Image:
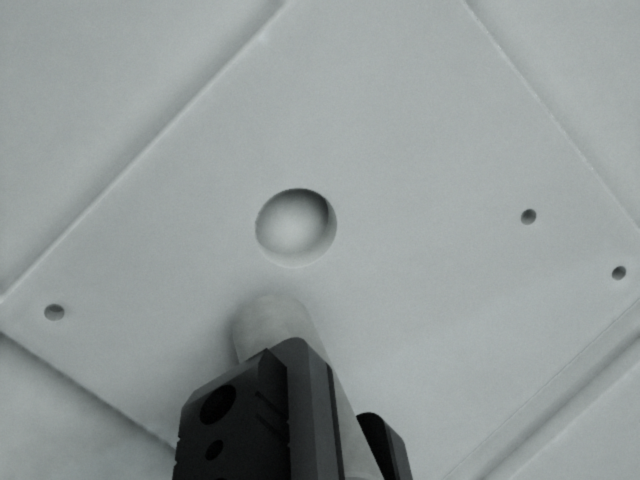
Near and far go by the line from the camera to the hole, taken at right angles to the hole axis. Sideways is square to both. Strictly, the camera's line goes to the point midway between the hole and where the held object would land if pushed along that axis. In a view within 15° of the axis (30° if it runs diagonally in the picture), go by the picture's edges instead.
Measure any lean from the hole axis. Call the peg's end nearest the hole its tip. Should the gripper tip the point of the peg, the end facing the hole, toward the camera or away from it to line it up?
Away from it
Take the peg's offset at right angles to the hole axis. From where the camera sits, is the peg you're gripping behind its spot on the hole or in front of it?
Behind
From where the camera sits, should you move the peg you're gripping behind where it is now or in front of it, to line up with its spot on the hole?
In front
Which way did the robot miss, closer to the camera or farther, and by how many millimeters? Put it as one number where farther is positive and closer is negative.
+14 mm
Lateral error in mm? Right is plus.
-13 mm
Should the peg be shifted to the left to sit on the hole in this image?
No
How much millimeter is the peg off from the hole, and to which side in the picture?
13 mm to the left
